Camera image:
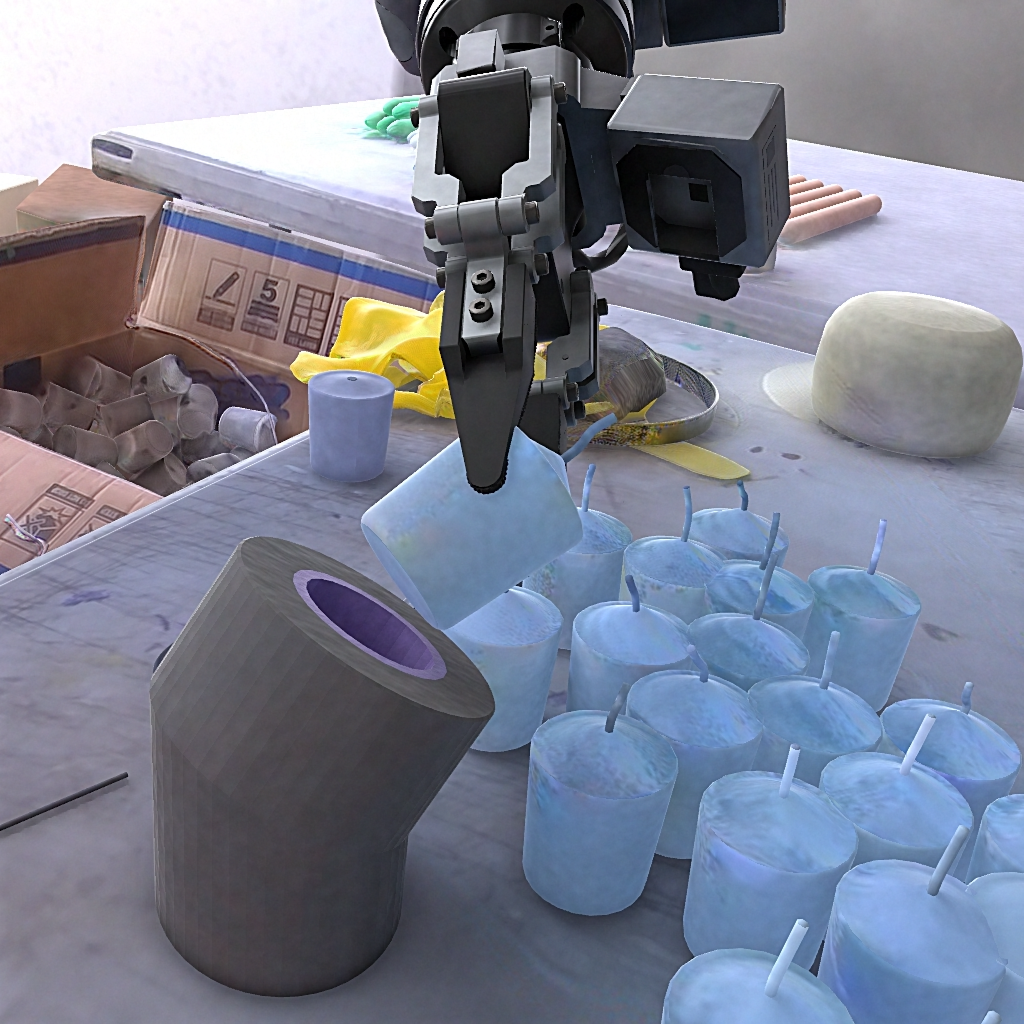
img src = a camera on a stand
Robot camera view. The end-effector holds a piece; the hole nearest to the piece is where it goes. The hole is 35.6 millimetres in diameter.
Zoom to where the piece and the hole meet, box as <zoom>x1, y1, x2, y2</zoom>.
<zoom>100, 240, 680, 820</zoom>
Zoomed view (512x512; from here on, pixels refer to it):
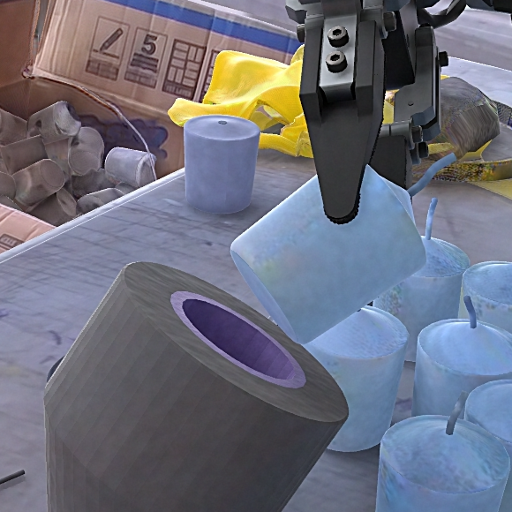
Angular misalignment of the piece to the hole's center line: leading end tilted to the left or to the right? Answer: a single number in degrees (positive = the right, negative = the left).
-20
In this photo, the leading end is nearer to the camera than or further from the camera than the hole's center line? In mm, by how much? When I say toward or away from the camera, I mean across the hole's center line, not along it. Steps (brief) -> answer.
Leading end at [264, 296], hole at [239, 338]
Gap along the axis ≈ 13.6 mm
Pushed straight in, it lands at [236, 338]
Its miss has a component of 1.6 px nearer to the camera
Scale that way ≈ 1.04 px/mm
Offset = 1.6 / 1.04 = 1.5 mm
Answer: Nearer, 1.5 mm
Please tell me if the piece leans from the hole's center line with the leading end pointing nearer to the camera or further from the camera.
Nearer
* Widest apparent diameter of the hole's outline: 134 px
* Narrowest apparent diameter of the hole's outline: 37 px
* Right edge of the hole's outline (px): [294, 375]
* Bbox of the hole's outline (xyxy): [182, 298, 295, 379]
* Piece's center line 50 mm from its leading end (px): [411, 190]
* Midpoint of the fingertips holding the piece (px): [354, 260]
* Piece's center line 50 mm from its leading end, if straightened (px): [371, 140]
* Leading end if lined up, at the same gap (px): [267, 297]
